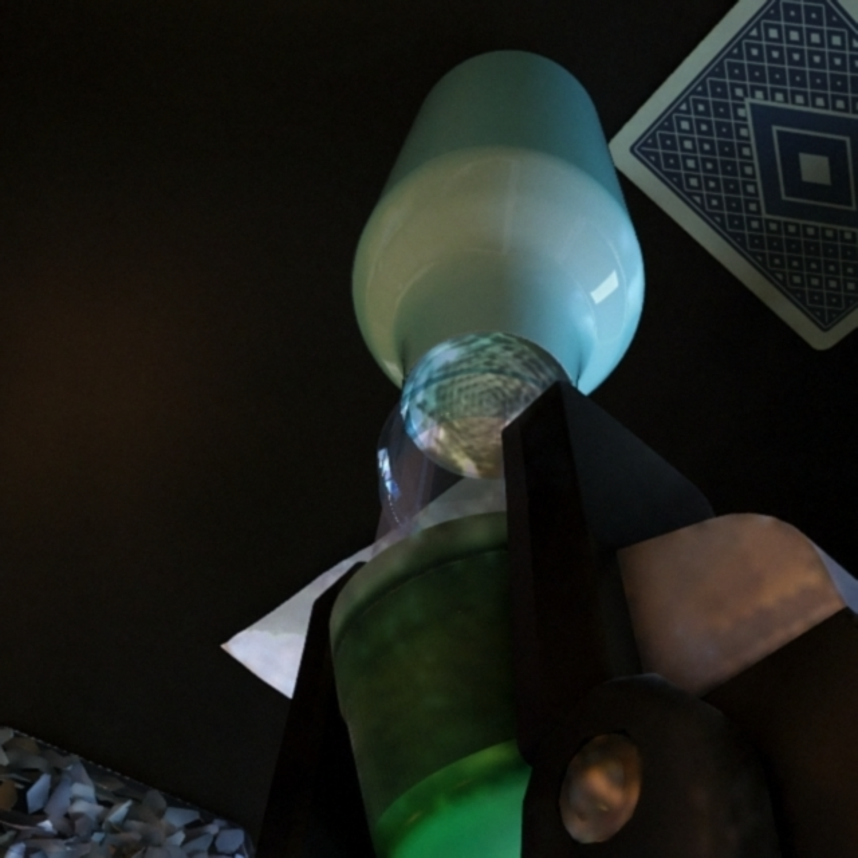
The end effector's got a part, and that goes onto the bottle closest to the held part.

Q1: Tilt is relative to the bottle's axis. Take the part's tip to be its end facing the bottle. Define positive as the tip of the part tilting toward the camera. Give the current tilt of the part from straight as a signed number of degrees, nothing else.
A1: 11

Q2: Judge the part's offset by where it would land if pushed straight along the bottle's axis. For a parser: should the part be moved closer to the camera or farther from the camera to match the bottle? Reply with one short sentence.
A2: It should be moved farther from the camera.

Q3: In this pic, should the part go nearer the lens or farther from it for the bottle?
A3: Farther

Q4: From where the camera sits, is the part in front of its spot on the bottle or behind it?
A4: in front

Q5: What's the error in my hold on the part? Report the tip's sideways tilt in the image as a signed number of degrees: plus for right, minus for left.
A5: -19°

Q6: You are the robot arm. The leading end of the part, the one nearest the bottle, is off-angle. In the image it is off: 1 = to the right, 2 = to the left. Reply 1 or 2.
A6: 2
